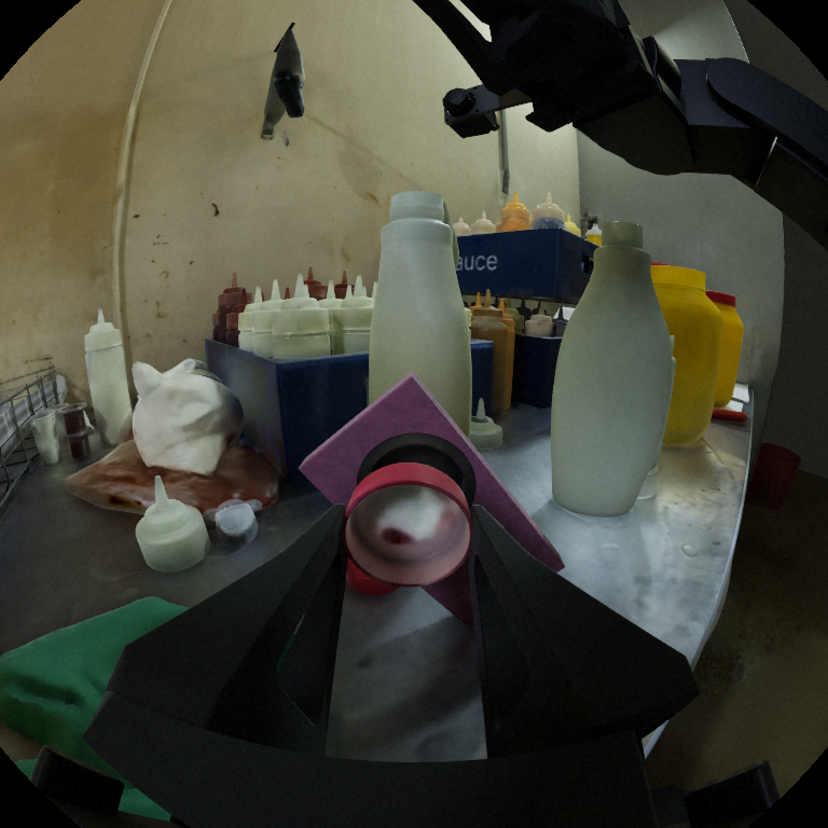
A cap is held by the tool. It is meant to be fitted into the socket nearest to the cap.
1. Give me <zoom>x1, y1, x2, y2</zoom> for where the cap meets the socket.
<zoom>230, 320, 520, 610</zoom>
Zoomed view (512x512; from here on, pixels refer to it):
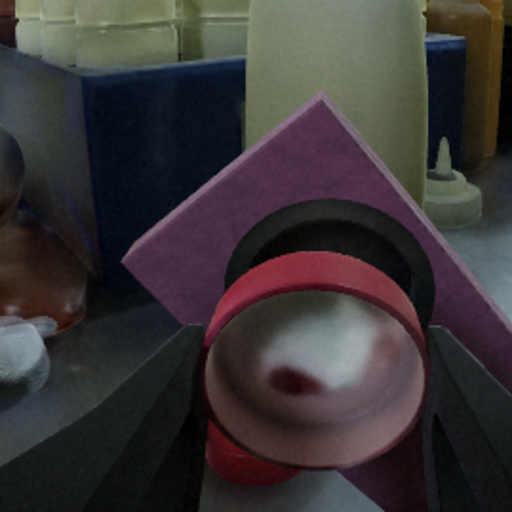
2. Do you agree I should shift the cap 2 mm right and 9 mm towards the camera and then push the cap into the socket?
No. That move goes the wrong way. Shift the cap 2 mm right and 9 mm away from the camera. Then slide it straight in.
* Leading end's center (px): (315, 341)
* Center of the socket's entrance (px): (329, 298)
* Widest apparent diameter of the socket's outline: 171 px
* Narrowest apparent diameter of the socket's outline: 148 px
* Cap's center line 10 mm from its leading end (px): (314, 372)
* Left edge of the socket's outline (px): (243, 292)
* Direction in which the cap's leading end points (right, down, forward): [0.00, -0.28, 0.96]
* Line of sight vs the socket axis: 29 degrees
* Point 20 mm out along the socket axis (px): (327, 344)
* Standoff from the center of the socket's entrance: 33 mm
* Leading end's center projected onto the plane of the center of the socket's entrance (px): (321, 262)
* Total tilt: 1 degree
